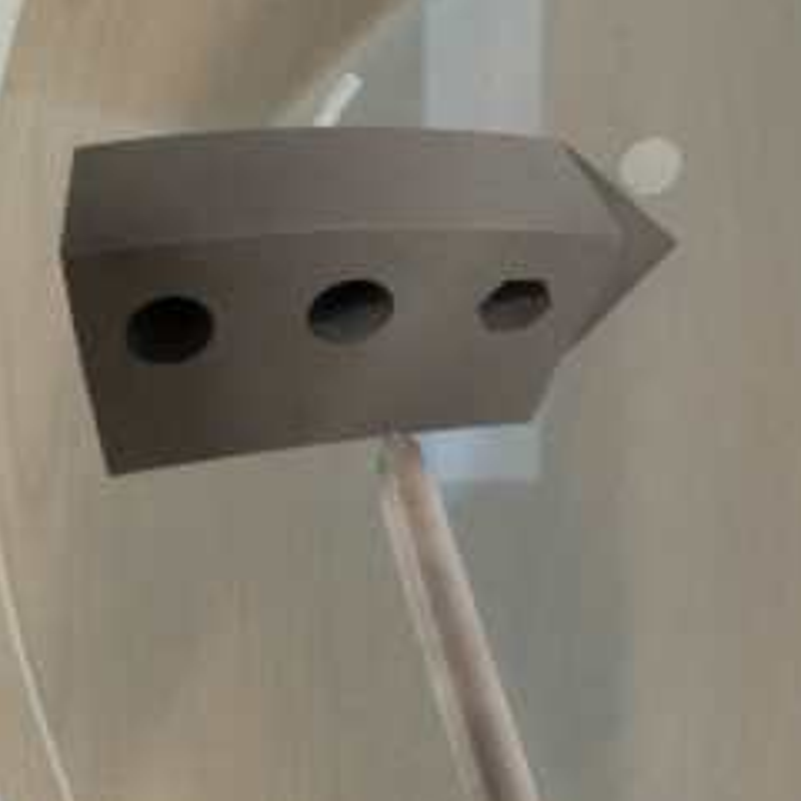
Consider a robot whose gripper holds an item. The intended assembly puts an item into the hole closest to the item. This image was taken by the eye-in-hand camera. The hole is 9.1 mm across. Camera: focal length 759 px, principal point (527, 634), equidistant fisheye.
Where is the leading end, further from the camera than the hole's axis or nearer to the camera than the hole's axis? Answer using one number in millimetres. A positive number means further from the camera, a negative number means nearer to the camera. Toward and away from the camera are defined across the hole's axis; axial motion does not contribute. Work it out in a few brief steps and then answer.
Leading end at (388, 425), hole at (350, 312)
Gap along the axis ≈ 16.7 mm
Pushed straight in, it lands at (351, 301)
Its miss has a component of 10.6 px nearer to the camera
Scale that way ≈ 6.83 px/mm
Offset = 10.6 / 6.83 = 1.6 mm
Final answer: -1.6
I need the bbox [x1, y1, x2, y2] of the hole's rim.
[306, 279, 393, 343]
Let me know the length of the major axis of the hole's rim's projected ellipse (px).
89 px
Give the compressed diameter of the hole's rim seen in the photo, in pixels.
61 px
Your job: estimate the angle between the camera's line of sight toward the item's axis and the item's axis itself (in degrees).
54 degrees
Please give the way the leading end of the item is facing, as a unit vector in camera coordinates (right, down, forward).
[-0.31, -0.90, 0.31]
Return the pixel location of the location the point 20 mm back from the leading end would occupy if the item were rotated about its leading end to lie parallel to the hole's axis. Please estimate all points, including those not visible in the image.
(451, 626)
